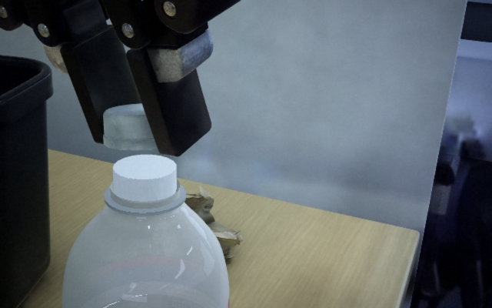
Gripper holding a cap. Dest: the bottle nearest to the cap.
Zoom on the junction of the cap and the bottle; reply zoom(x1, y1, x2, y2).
zoom(90, 100, 200, 210)
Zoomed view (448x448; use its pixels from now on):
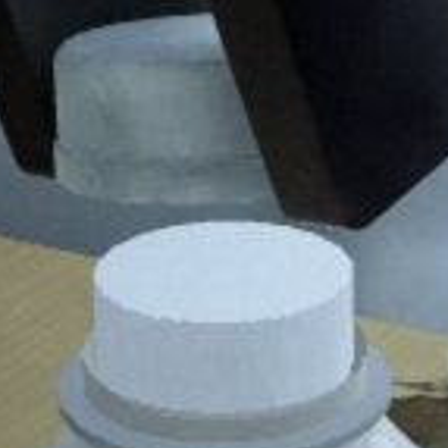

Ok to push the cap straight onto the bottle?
No. Swing the cap's rear end 2.3° right and 9.2° closer to the camera, pivoting on its bottom. Shift the cap 1.8 mm closer to the camera. Then guide it straight on.
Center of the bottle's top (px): (224, 268)
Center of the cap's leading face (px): (223, 167)
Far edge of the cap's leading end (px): (224, 134)
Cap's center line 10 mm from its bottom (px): (216, 52)
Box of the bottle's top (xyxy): [93, 219, 352, 322]
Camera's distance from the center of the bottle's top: 21.6 cm
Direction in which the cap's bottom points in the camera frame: [0.02, 0.97, 0.24]

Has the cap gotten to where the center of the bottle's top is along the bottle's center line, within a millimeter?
No
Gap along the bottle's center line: 8.7 mm
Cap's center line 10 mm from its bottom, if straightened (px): (221, 57)
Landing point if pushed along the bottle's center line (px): (225, 260)
